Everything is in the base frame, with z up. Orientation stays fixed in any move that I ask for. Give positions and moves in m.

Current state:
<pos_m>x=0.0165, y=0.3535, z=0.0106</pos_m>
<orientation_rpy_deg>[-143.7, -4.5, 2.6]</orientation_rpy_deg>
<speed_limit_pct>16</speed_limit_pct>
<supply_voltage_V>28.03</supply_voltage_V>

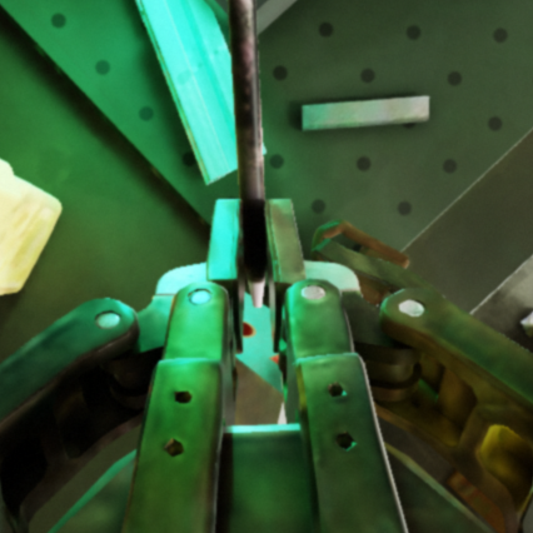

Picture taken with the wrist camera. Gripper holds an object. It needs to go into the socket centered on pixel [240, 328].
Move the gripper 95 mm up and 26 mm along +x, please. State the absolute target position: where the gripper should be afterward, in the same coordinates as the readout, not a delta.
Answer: x=0.0425, y=0.3535, z=0.1056
